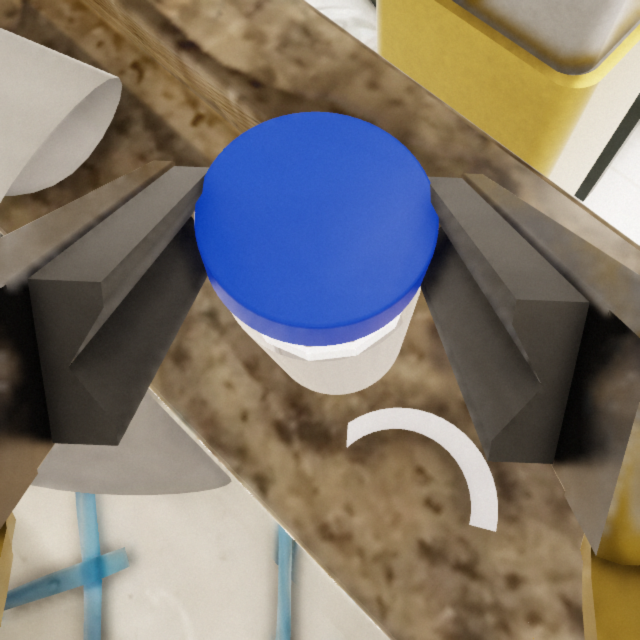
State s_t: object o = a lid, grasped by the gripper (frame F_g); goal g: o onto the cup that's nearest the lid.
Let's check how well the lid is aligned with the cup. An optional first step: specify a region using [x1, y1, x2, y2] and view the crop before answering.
[90, 70, 470, 450]
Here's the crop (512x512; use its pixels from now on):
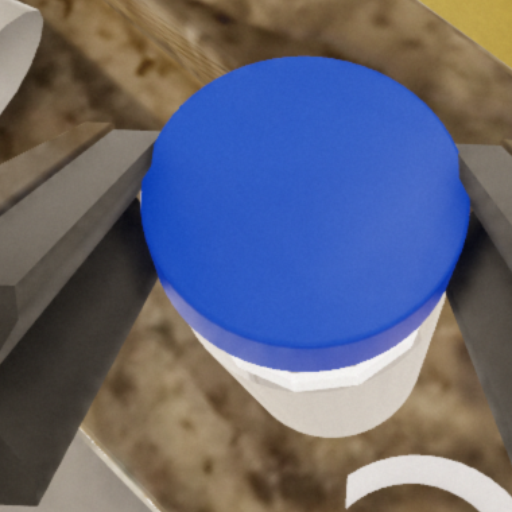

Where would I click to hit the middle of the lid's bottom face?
(304, 225)

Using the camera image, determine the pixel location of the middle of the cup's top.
(312, 261)

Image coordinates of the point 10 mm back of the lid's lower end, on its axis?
(305, 192)

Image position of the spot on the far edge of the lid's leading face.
(275, 98)

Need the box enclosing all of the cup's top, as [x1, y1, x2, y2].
[192, 152, 435, 380]

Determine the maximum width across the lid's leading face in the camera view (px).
307

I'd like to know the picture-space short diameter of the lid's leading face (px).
275

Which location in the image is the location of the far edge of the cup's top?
(287, 153)

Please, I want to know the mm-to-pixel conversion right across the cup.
6.3

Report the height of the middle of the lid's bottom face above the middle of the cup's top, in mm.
10.4

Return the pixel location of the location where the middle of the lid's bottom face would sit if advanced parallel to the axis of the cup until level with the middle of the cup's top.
(310, 251)

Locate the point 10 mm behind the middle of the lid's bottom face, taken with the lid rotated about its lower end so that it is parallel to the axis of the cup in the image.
(298, 196)

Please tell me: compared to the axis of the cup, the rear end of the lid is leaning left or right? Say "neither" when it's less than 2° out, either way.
right

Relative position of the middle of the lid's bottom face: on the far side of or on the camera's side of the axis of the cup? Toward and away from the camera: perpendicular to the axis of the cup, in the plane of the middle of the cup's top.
far side

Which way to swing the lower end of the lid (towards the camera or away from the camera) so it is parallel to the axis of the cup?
away

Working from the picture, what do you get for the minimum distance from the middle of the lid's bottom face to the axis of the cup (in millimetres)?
1.7
